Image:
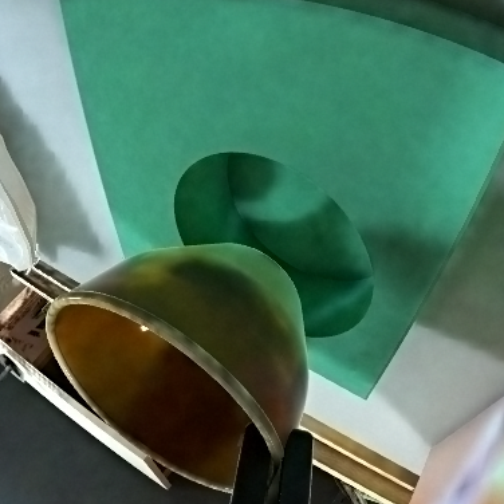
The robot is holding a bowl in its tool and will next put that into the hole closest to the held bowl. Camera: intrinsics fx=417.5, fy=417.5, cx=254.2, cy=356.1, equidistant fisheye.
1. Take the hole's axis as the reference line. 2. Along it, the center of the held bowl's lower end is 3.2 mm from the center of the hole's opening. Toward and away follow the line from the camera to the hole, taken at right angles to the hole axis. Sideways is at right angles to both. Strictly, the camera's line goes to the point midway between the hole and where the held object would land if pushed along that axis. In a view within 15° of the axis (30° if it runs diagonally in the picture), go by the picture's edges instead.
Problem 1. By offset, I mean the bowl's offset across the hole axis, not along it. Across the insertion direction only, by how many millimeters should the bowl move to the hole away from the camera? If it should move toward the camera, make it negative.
-15.3 mm
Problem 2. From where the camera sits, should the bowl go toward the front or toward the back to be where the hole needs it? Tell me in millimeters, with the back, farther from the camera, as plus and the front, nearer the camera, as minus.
-15.3 mm
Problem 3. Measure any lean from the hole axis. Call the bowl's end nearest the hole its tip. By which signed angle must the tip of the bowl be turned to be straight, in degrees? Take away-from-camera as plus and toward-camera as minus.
-9°
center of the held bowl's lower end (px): x=249, y=292
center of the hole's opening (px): x=264, y=255
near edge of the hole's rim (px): x=320, y=188
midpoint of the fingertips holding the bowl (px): x=276, y=444
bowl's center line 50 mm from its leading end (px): x=152, y=408
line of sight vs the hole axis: 53 deg
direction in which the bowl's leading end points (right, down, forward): [0.48, -0.67, 0.57]
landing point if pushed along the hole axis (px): x=254, y=285
